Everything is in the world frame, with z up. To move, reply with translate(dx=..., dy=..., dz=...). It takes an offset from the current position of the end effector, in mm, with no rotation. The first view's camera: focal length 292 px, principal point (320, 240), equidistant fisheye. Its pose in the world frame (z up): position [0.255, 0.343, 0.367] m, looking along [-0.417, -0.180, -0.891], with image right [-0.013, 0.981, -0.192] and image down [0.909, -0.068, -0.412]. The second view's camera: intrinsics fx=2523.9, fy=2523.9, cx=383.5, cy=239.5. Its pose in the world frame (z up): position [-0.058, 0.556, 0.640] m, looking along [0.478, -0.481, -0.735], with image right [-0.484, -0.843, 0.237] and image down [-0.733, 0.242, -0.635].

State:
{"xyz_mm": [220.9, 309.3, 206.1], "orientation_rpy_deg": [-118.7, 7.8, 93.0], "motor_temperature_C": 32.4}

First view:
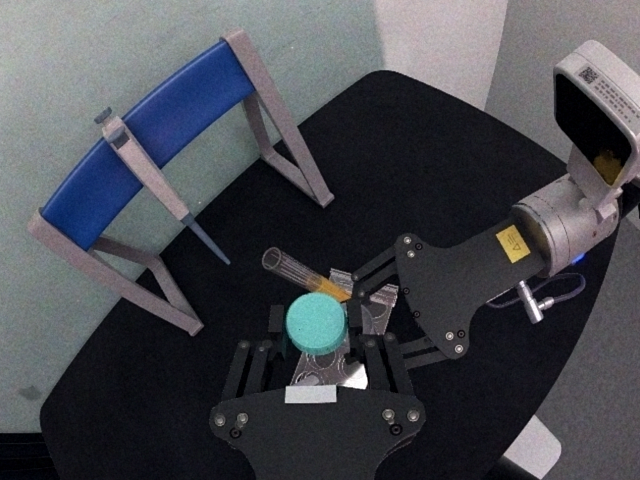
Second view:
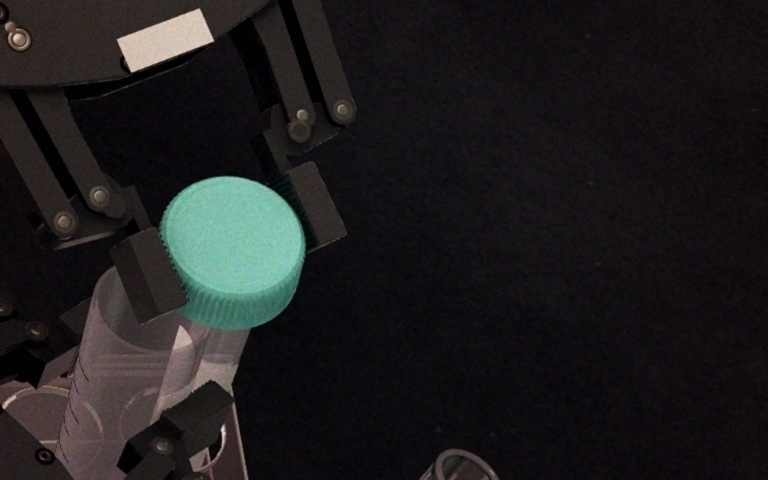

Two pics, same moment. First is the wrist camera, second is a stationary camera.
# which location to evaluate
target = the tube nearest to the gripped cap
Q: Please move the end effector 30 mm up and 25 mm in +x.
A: translate(dx=25.0, dy=0.0, dz=30.0)
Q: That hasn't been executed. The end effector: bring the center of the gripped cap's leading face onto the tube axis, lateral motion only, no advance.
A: translate(dx=-1.1, dy=17.9, dz=0.0)
